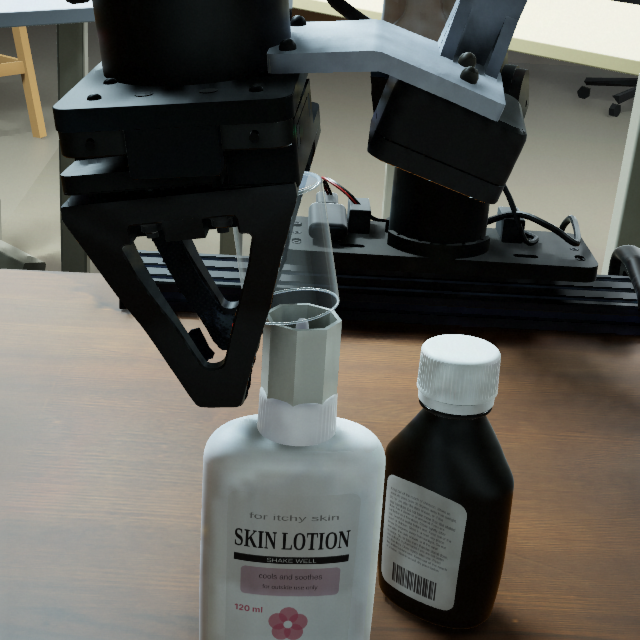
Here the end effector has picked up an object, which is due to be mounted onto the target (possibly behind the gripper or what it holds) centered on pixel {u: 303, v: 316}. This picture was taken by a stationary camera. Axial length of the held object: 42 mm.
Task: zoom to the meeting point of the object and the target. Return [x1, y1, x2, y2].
[220, 190, 410, 380]
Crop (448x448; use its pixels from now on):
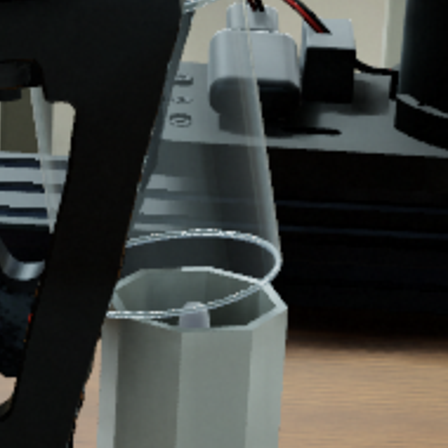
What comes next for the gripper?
Swing the object's top 10 degrees to the right, pivoting on its leading end. Shift the object 3.7 mm to the right. Then slide it straight on.
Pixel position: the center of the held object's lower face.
(170, 275)
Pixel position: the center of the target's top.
(195, 298)
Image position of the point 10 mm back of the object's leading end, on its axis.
(161, 207)
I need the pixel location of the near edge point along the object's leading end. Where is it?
(167, 317)
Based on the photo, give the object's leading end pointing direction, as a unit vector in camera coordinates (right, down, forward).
[0.12, 0.92, 0.37]
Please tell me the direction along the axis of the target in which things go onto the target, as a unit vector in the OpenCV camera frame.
[-0.06, 0.93, 0.37]
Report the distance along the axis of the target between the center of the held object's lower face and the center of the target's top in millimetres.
3.5 mm
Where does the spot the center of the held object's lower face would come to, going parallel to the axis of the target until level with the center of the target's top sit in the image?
(169, 298)
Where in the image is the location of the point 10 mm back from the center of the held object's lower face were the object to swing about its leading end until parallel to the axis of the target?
(174, 207)
